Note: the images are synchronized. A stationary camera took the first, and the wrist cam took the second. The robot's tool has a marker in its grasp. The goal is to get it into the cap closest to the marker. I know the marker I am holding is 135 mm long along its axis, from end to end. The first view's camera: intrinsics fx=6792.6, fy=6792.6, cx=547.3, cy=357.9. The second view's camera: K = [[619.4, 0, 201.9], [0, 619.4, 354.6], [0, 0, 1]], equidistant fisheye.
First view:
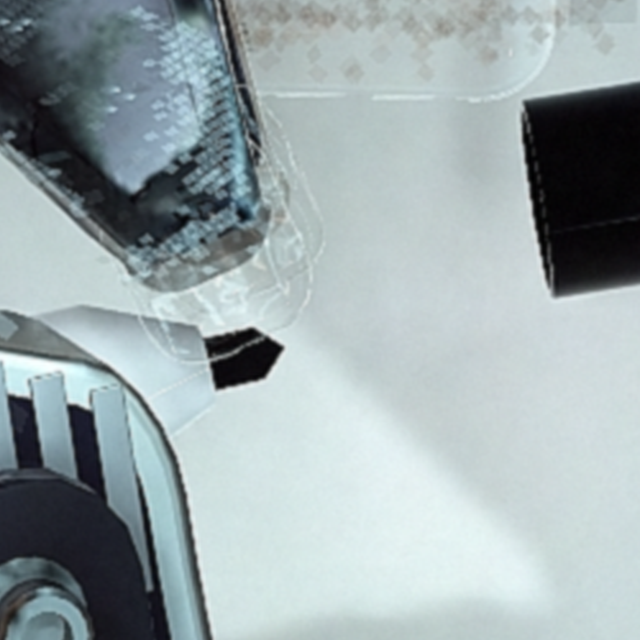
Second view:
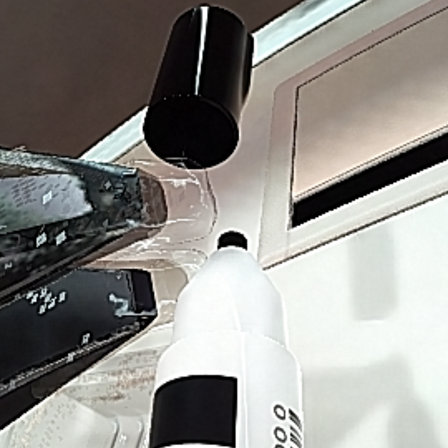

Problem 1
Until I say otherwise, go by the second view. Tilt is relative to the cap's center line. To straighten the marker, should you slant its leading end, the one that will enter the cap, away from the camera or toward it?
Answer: toward

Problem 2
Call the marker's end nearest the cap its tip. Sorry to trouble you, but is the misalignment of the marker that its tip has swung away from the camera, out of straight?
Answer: Yes

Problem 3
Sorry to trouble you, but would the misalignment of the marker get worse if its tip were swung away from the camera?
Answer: Yes

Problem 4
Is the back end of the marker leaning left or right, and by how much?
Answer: Right, 2.6°

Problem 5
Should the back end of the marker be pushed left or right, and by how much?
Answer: Left, 2.6°

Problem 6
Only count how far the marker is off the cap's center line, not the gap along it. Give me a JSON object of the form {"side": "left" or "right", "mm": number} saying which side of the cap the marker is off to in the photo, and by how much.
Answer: {"side": "right", "mm": 8.1}

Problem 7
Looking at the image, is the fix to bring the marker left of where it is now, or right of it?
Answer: The fix is to bring it left.
